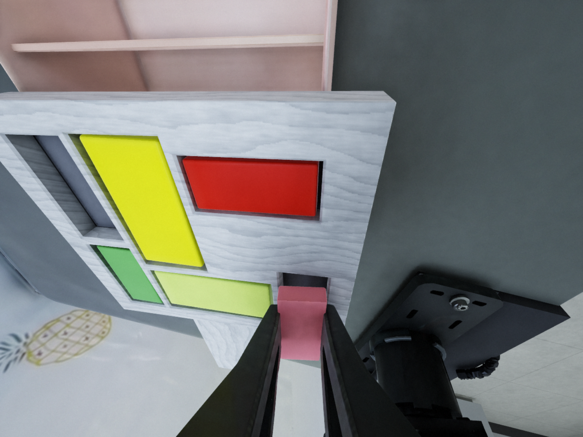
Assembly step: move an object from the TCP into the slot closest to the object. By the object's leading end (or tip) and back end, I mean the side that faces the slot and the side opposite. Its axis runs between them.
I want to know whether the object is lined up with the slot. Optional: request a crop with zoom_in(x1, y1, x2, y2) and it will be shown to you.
zoom_in(240, 250, 350, 360)
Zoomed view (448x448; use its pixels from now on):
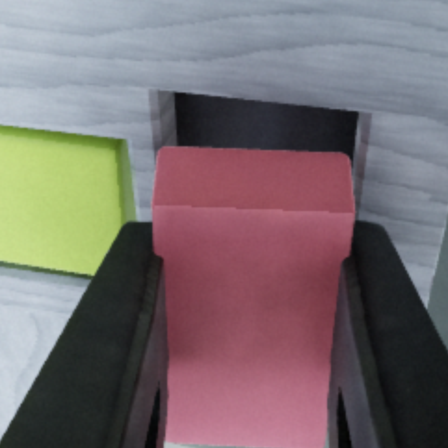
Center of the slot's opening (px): (256, 230)
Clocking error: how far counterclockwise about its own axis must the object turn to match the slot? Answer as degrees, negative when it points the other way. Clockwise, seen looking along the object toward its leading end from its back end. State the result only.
+0.8
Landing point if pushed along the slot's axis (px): (254, 229)
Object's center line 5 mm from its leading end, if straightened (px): (242, 322)
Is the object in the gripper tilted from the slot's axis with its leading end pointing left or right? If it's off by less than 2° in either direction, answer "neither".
Left
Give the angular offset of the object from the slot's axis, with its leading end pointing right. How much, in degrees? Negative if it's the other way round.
-5.8
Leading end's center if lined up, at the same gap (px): (250, 279)
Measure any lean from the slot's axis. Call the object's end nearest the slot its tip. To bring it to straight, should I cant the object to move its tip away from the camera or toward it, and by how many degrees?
Tip toward the camera, 5.4°
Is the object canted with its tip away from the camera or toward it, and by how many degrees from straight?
Tip away from the camera, 5.4°
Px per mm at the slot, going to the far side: 4.8
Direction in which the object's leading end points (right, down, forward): [0.05, -0.53, 0.85]
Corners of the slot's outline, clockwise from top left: (151, 91), (367, 114), (339, 341), (172, 317)
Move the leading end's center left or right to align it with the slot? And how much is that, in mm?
0 mm
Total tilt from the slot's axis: 8.0°
